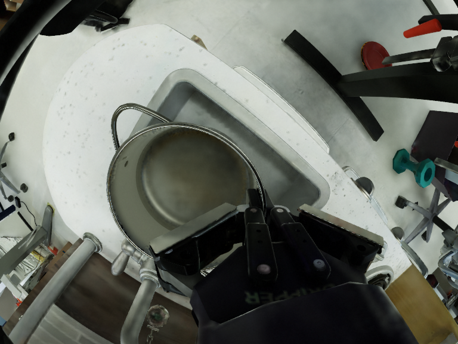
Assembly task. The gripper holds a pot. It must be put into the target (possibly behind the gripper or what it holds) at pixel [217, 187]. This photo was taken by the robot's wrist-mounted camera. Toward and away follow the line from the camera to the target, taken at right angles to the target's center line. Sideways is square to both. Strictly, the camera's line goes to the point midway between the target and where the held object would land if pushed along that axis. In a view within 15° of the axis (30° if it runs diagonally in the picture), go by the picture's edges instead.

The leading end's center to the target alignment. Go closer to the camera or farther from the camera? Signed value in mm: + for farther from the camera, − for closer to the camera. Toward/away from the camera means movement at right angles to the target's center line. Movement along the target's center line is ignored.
13
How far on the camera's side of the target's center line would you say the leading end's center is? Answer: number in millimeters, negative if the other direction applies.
13
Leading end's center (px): x=195, y=181
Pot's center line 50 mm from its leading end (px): x=182, y=203
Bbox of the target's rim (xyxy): [118, 76, 323, 265]
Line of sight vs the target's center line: 25°
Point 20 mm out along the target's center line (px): x=215, y=195
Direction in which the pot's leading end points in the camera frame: [0.04, -0.31, 0.95]
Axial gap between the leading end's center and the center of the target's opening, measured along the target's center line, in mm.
Unclear at this size: probably 25 to 50 mm. A closer look would settle it.
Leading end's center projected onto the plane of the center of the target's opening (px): x=200, y=170
